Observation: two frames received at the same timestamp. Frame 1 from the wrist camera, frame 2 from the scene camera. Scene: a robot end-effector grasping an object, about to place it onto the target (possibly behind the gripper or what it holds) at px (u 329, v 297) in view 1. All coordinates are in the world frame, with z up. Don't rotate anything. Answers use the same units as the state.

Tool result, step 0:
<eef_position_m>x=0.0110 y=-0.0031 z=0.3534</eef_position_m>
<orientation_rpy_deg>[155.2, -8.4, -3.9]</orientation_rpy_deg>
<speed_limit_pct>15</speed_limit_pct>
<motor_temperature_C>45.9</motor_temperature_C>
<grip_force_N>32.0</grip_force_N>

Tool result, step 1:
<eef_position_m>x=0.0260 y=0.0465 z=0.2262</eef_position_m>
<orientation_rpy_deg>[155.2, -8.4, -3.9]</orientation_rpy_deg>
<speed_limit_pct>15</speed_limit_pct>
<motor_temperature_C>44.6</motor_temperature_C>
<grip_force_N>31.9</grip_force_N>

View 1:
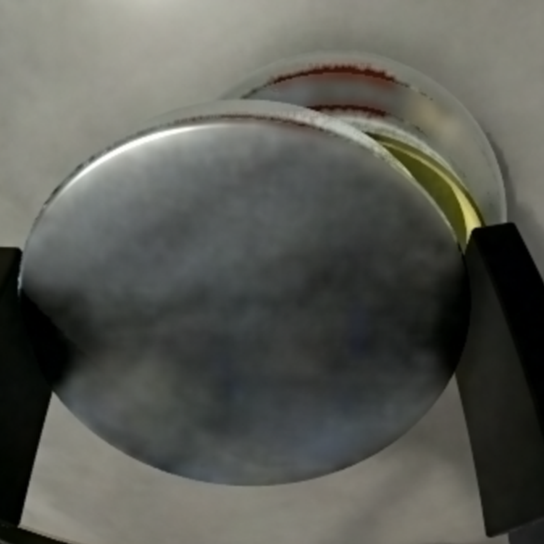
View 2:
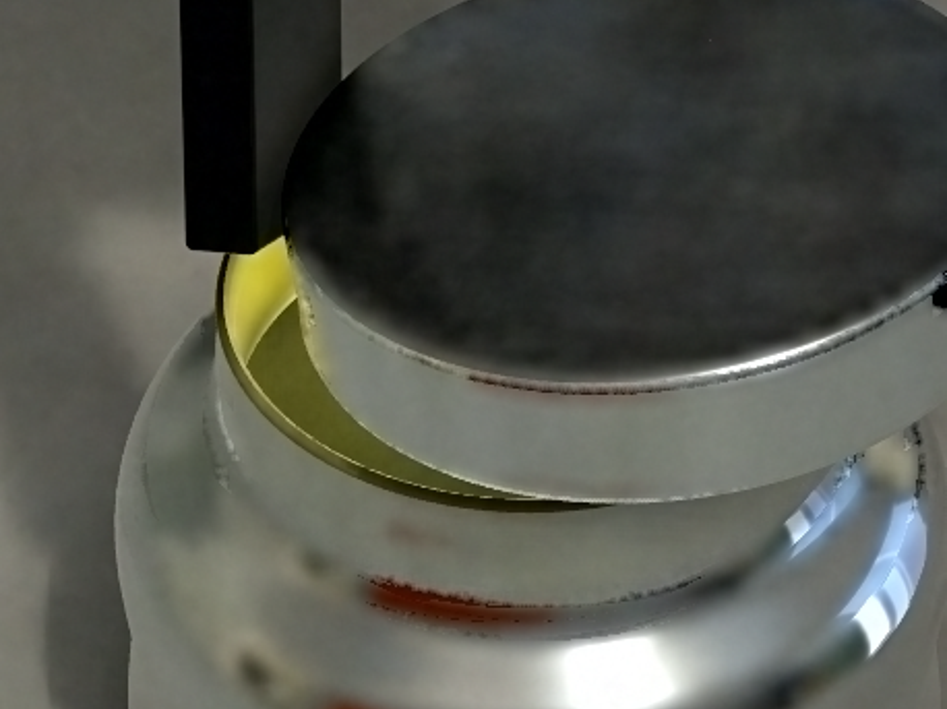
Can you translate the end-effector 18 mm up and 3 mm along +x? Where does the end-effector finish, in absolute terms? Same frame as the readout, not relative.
x=0.0290 y=0.0465 z=0.2442
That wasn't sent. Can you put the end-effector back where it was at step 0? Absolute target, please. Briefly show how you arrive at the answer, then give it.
Now at x=0.0260 y=0.0465 z=0.2262
Move by x=-0.0150 y=-0.0496 z=0.1272
x: 0.0260 - 0.0150 = 0.0110
y: 0.0465 - 0.0496 = -0.0031
z: 0.2262 + 0.1272 = 0.3534
=> x=0.0110 y=-0.0031 z=0.3534
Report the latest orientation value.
[155.2, -8.4, -3.9]
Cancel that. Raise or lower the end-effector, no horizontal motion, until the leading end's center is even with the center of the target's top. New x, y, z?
x=0.0260 y=0.0465 z=0.2177
